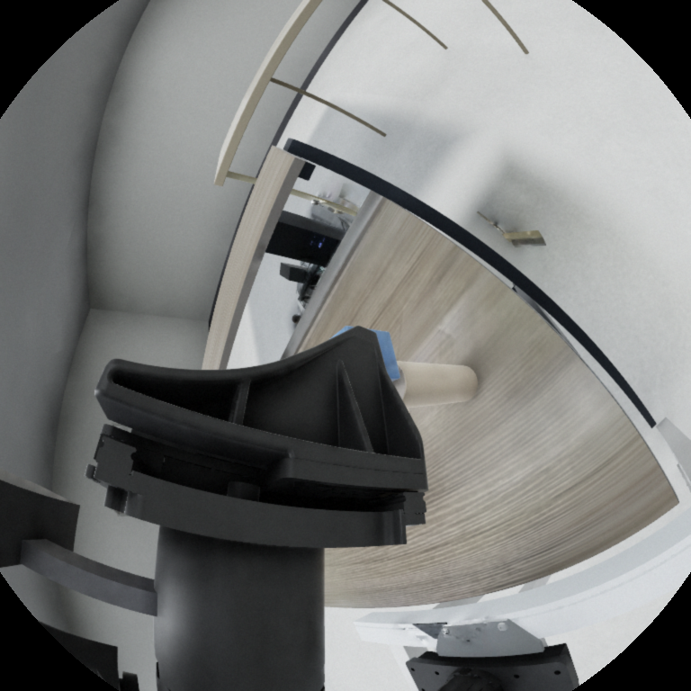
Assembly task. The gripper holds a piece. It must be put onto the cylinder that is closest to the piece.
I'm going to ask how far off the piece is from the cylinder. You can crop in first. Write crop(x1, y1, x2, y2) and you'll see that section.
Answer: crop(320, 310, 480, 470)
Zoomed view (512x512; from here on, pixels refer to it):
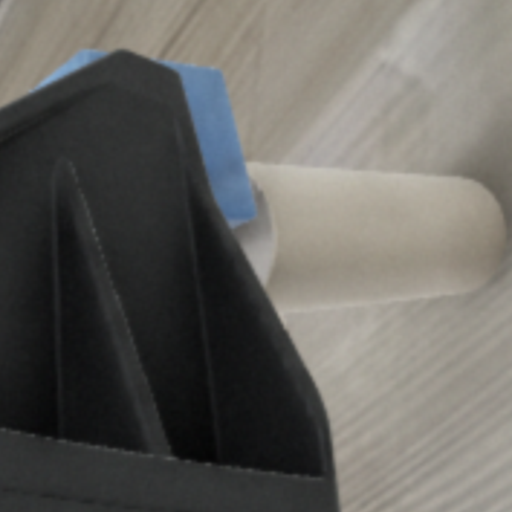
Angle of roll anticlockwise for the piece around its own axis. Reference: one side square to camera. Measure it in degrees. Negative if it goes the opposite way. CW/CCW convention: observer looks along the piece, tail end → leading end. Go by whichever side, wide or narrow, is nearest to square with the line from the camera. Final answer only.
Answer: 22.9
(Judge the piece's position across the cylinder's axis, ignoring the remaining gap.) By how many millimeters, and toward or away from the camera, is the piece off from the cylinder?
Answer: 3 mm toward the camera.
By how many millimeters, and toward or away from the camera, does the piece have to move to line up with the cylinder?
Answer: 3 mm away from the camera.
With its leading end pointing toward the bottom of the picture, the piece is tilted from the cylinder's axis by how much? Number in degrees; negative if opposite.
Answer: -0.3
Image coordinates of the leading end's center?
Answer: (184, 171)
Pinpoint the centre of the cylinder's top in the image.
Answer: (215, 240)
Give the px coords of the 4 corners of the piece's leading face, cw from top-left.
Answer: (122, 132), (222, 66), (259, 217), (148, 268)
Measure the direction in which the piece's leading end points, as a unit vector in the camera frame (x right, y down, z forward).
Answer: [0.82, 0.08, 0.57]
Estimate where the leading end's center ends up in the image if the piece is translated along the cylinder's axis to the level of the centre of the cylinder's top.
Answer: (230, 174)
